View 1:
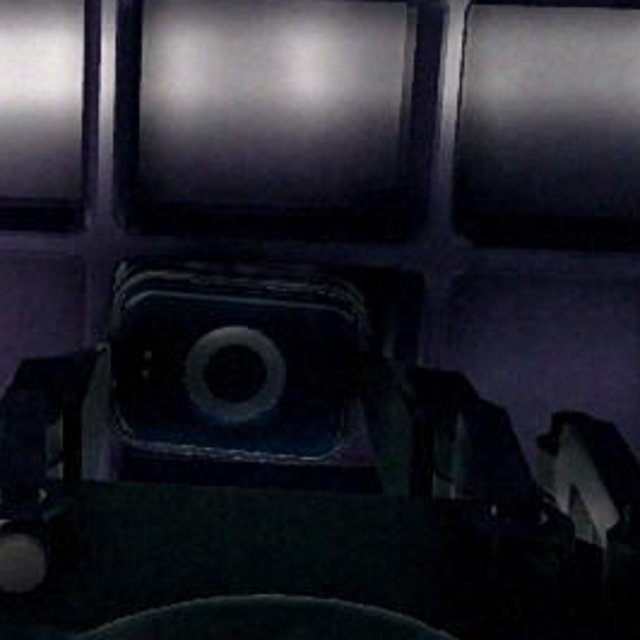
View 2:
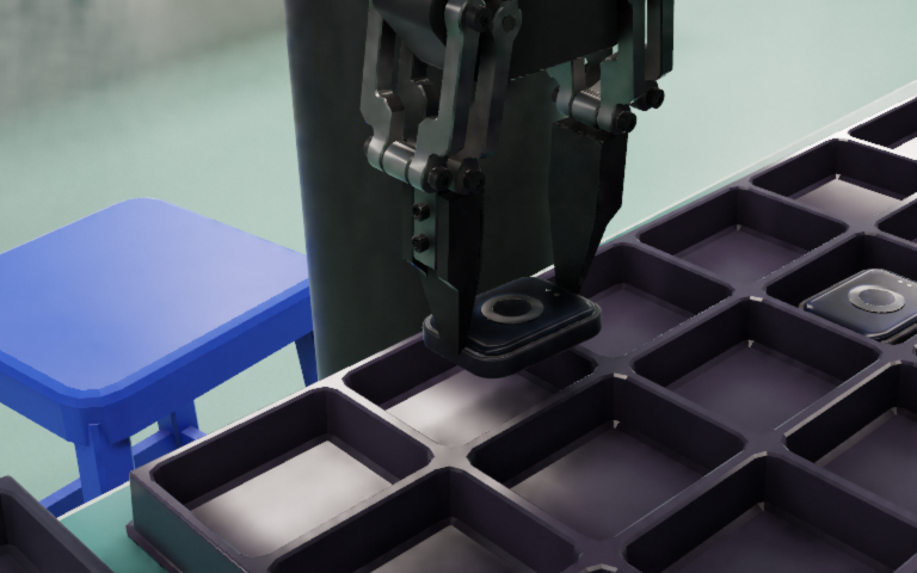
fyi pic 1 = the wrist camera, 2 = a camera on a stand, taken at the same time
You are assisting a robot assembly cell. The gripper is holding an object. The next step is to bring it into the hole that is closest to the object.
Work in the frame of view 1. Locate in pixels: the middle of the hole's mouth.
(263, 385)
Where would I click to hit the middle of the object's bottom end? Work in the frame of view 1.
(233, 354)
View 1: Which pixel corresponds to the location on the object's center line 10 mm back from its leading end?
(234, 373)
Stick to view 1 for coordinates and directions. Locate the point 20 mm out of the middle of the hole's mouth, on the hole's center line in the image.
(270, 420)
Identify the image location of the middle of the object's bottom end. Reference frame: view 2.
(513, 337)
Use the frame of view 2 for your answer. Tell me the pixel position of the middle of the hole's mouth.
(470, 371)
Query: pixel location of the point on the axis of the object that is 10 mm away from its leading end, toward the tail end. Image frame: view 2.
(512, 309)
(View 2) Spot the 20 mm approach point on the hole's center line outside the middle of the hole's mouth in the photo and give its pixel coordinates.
(469, 319)
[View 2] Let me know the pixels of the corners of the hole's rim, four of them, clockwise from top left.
(335, 378), (487, 305), (604, 365), (450, 451)
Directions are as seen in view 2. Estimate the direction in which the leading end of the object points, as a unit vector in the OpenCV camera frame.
[0.04, 0.89, 0.44]
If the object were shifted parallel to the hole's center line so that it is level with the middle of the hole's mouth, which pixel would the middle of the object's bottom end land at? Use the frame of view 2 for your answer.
(513, 376)
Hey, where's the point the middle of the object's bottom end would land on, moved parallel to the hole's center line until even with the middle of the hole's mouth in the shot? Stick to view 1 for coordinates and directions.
(229, 331)
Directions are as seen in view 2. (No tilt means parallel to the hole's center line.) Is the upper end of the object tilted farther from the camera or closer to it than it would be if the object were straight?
farther
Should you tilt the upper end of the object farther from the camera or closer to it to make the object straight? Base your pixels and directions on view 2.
closer
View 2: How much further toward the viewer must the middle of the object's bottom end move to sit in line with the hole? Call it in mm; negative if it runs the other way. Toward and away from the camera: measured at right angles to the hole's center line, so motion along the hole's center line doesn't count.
-3.4
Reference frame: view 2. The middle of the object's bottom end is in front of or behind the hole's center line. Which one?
in front
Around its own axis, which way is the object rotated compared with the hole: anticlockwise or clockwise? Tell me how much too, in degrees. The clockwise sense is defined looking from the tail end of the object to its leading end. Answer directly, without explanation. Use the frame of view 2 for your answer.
3° clockwise
